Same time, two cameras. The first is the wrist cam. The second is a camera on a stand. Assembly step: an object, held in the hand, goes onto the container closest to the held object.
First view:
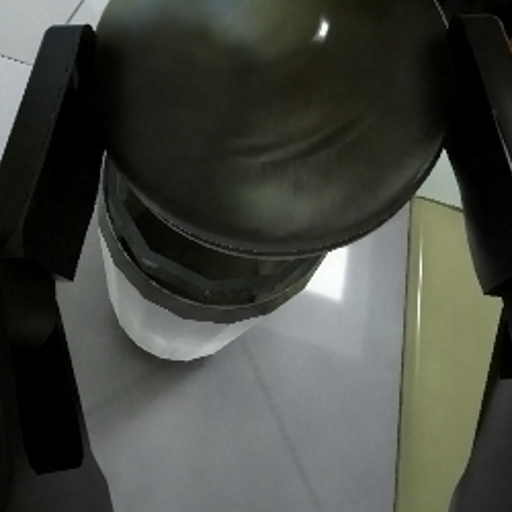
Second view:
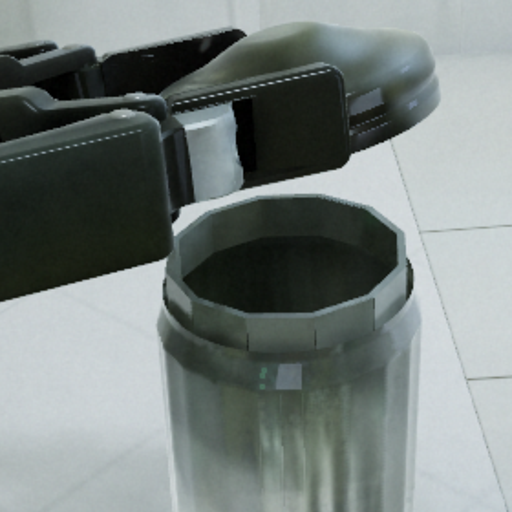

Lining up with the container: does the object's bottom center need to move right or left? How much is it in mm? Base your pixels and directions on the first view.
Left, 1 mm
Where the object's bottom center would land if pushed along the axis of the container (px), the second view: x=297, y=252
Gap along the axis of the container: 35 mm
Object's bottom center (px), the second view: x=295, y=126
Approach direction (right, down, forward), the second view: [0.11, 0.80, 0.58]

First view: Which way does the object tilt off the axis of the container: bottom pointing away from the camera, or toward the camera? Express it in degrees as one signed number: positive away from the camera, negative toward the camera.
10.5

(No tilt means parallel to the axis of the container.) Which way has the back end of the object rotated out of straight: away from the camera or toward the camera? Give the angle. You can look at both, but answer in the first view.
Toward the camera, 10.5°
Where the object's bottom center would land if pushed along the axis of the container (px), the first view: x=241, y=146
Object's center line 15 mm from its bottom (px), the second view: x=282, y=65
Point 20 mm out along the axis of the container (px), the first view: x=246, y=119

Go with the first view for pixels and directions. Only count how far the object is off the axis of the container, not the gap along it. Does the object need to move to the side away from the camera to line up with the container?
No

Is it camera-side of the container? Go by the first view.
No.
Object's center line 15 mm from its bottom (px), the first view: x=269, y=36
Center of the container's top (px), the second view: x=284, y=250
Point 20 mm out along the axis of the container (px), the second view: x=282, y=180
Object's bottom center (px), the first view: x=270, y=74
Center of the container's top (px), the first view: x=232, y=155
